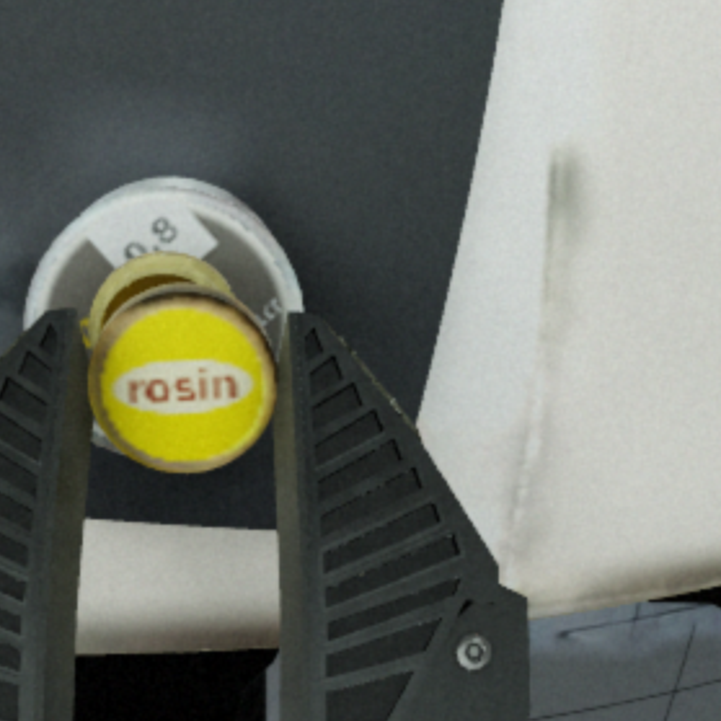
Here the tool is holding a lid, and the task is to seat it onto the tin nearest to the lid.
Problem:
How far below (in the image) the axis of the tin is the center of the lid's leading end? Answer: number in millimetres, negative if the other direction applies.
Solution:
0.6
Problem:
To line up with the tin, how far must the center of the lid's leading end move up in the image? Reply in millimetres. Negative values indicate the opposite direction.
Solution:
0.6
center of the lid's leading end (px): (183, 372)
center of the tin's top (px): (163, 338)
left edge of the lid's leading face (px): (92, 372)
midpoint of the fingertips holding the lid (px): (182, 355)
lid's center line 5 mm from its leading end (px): (183, 382)
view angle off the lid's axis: 17.7°
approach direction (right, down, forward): [-0.01, -0.25, 0.97]
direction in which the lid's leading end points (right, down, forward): [0.00, -0.26, 0.96]
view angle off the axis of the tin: 14.7°
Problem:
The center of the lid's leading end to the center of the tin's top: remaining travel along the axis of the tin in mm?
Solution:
Unclear from nearly end-on: roughly 11 to 27 mm. A side view would settle it.
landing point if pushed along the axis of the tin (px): (184, 341)
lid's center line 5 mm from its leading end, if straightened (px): (183, 381)
